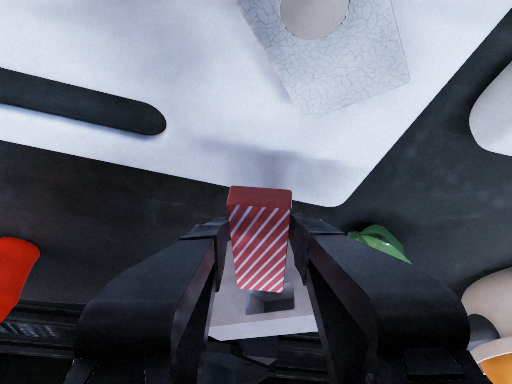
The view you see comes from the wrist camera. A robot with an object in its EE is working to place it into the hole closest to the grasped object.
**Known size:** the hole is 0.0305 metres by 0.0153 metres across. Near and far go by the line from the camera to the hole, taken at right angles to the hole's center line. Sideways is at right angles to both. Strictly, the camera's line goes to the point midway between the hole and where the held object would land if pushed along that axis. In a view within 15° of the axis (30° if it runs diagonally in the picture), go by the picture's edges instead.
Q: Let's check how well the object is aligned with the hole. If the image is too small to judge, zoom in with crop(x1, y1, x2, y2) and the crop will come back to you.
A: crop(100, 120, 360, 380)
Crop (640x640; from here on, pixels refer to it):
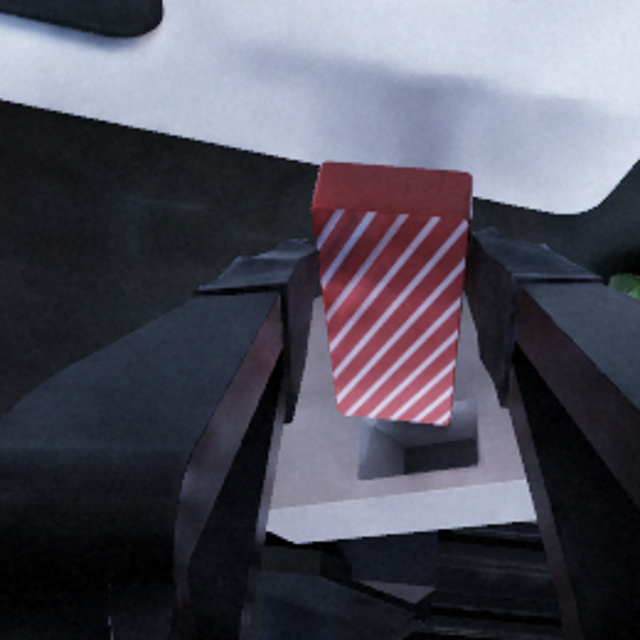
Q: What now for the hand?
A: Tilt the object's tail end 19° down in the image and 20° farther from the camera, pivoting on its leading end. Twist it 3° counterclockwise, as seen from its tail end. Move the object 4.2 mm down in the image and 3.8 mm closer to the camera. Then guide it straight in.
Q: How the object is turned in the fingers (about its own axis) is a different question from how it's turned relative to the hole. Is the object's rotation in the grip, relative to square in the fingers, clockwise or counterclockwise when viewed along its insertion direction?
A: Clockwise
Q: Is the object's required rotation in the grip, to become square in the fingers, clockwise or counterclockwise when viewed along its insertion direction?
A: Counterclockwise
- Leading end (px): [395, 400]
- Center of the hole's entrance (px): [417, 440]
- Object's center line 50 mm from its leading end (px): [394, 278]
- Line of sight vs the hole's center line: 33°
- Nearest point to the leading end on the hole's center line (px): [395, 424]
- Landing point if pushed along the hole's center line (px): [416, 416]
